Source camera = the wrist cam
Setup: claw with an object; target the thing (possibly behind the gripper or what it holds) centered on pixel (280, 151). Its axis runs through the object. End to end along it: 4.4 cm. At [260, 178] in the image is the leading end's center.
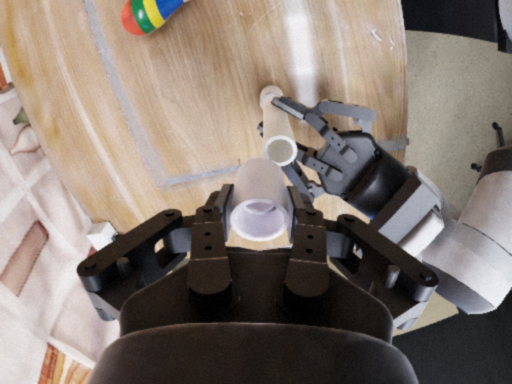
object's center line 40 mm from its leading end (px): [259, 217]
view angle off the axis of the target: 27°
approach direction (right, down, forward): [0.03, -0.59, 0.81]
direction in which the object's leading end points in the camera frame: [0.02, -0.60, 0.80]
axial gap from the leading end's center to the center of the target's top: 25.3 mm
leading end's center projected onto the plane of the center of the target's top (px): [260, 161]
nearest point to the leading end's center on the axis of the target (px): [282, 167]

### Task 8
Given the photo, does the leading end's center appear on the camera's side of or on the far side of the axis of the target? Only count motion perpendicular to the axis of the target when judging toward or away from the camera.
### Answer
far side

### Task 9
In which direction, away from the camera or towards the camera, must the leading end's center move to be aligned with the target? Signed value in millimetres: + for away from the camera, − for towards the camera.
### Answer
-8.1
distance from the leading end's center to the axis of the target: 17.8 mm
